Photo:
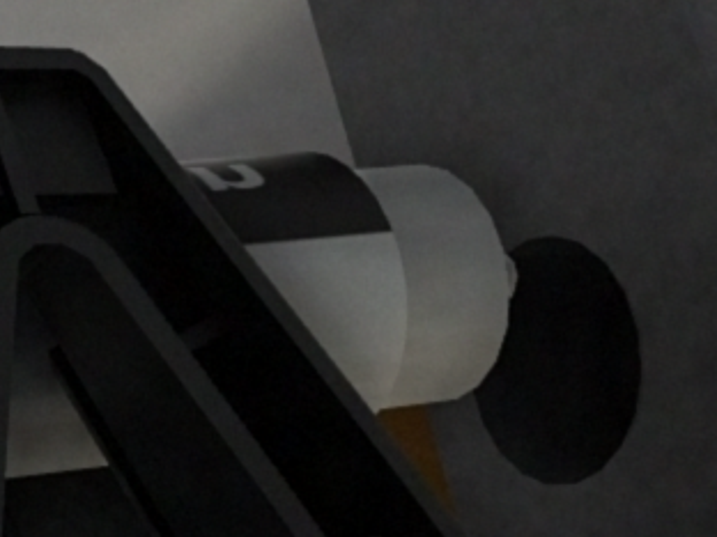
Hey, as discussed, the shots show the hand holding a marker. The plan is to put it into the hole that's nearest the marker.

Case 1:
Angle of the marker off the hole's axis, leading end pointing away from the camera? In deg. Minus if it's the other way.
1

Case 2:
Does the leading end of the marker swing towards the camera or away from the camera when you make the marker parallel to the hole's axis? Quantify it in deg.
1° towards

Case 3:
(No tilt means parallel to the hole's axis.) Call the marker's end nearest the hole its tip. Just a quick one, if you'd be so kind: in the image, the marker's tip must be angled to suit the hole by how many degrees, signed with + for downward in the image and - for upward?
+4°

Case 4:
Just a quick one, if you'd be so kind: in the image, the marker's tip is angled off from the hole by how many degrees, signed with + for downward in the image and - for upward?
-4°

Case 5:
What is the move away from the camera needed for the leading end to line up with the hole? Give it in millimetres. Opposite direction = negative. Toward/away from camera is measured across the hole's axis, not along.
1.4

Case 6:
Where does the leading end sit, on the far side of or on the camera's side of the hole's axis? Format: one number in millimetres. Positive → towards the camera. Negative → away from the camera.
1.4
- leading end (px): (507, 274)
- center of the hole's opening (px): (550, 360)
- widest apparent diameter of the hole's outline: 249 px
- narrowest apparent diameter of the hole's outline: 170 px
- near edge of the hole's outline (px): (641, 361)
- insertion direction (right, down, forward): [0.91, 0.01, 0.41]
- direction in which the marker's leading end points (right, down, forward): [0.90, -0.06, 0.43]

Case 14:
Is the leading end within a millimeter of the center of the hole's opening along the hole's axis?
no
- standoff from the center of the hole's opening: 4.3 mm
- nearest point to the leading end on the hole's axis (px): (495, 361)
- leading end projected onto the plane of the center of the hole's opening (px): (563, 274)
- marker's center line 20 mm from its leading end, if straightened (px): (224, 276)
